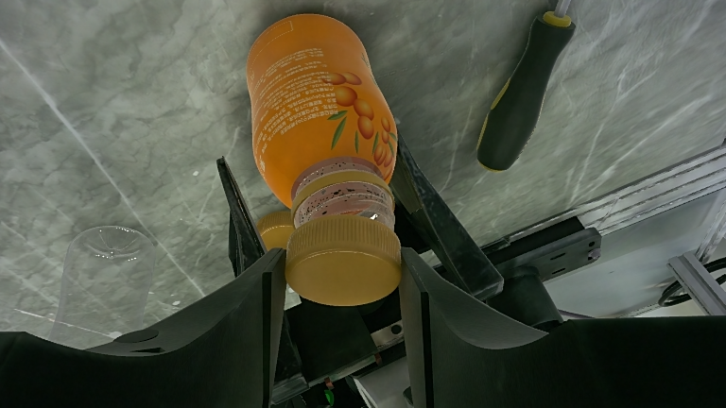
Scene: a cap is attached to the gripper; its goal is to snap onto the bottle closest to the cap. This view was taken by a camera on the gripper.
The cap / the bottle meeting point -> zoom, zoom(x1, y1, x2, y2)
zoom(230, 100, 430, 300)
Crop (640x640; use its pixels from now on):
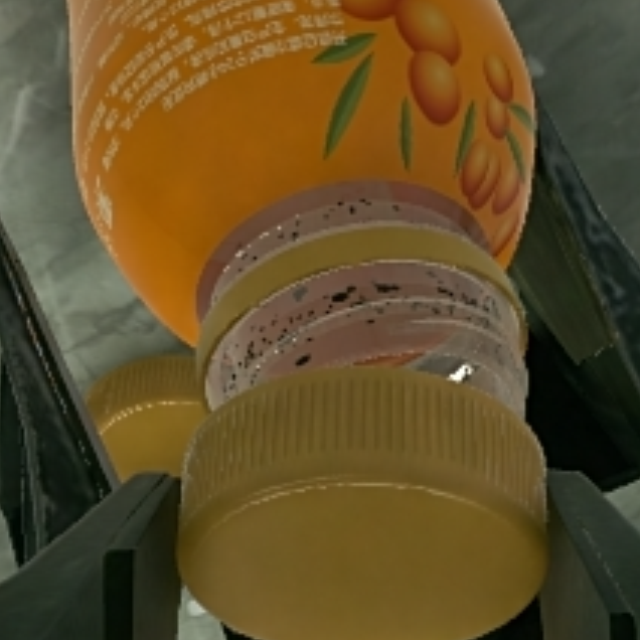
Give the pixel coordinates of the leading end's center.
[365, 477]
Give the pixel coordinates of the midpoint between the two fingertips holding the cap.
[365, 465]
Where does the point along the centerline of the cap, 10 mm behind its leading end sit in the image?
[364, 554]
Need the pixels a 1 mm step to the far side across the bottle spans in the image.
4.8
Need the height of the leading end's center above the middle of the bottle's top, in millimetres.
5.5 mm
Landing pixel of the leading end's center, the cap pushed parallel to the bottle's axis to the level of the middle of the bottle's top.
[356, 437]
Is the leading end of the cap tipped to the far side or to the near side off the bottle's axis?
Far side
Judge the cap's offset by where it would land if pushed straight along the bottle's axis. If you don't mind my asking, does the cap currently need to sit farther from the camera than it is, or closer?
farther
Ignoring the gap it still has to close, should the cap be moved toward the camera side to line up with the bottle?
No
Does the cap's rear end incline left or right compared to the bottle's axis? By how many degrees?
Left, 12°
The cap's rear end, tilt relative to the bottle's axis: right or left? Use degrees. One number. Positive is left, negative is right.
+12
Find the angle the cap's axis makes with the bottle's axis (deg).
12°
